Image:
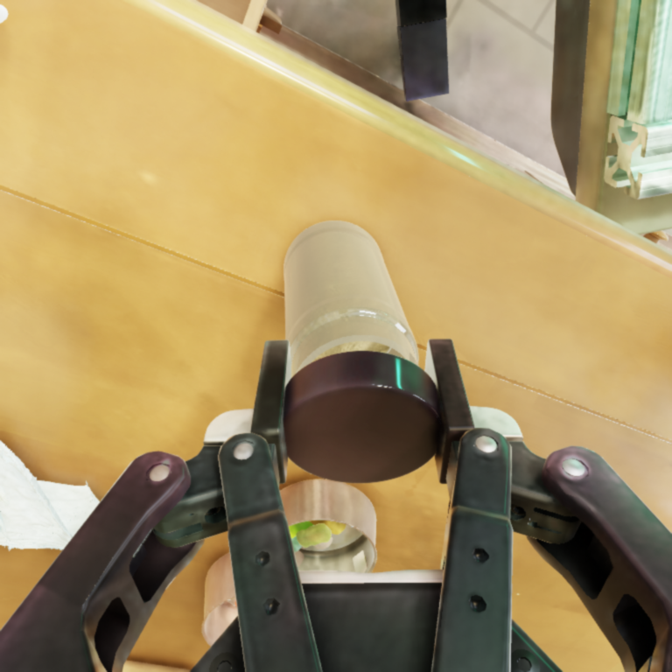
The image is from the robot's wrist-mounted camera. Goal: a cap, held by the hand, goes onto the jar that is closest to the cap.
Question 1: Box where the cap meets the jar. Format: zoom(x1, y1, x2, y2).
zoom(230, 250, 500, 520)
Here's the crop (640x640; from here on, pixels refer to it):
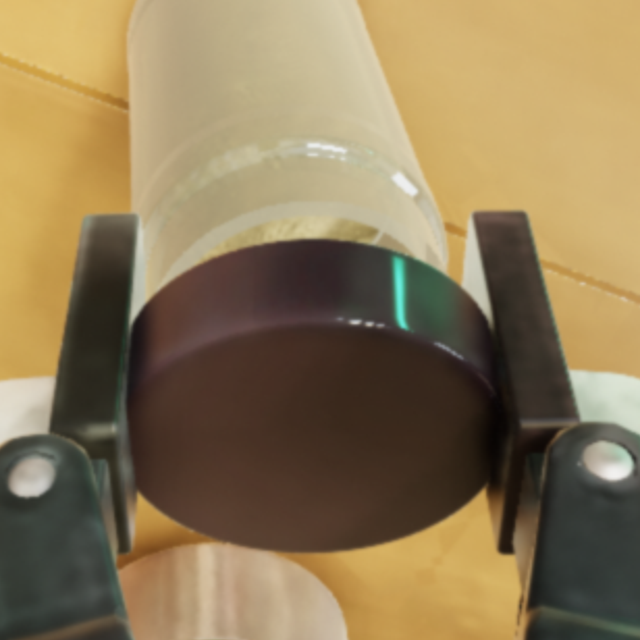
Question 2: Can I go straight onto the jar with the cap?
Not yet. Tilt the cap's tail end 7 degrees to the right and 10 degrees toward the viewer, pivoting on its leading end. Then slide it straight on.
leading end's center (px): (308, 367)
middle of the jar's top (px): (302, 332)
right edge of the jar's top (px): (457, 302)
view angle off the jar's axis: 39 degrees
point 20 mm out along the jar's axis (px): (324, 444)
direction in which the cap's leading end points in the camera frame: [0.00, -0.69, 0.72]
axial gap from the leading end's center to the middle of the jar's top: 7 mm
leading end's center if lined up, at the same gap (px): (309, 368)
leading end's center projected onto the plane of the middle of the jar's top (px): (301, 332)
